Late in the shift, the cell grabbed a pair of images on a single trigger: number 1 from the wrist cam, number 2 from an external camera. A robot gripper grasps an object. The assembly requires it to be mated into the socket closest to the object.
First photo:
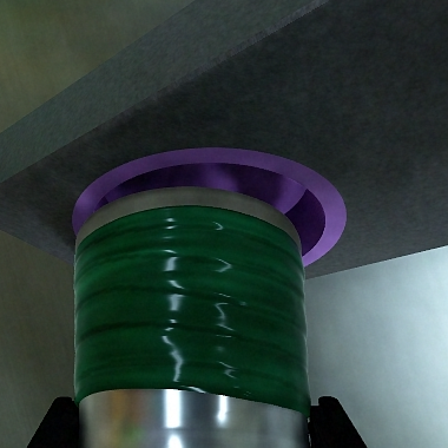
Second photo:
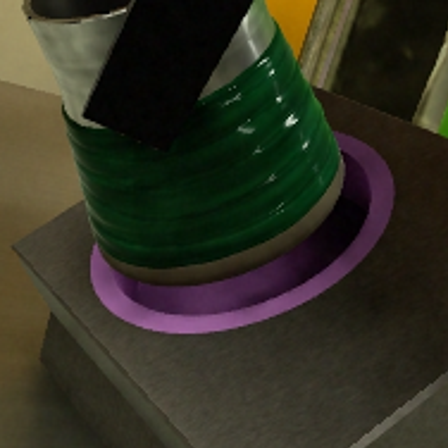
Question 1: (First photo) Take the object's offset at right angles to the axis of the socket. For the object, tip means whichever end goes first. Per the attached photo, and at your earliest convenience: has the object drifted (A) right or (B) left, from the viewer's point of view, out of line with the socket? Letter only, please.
B
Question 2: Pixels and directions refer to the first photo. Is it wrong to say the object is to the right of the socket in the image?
Yes
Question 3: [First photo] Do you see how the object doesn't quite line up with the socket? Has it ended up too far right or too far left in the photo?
It's ended up too far left.
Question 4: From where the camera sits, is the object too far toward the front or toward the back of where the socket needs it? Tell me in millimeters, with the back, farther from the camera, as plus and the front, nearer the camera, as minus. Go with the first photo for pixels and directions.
+3.3 mm
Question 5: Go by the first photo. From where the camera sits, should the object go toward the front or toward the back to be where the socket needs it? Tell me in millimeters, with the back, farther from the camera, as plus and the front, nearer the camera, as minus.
-3.3 mm
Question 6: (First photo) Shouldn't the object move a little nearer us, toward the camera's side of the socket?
Yes
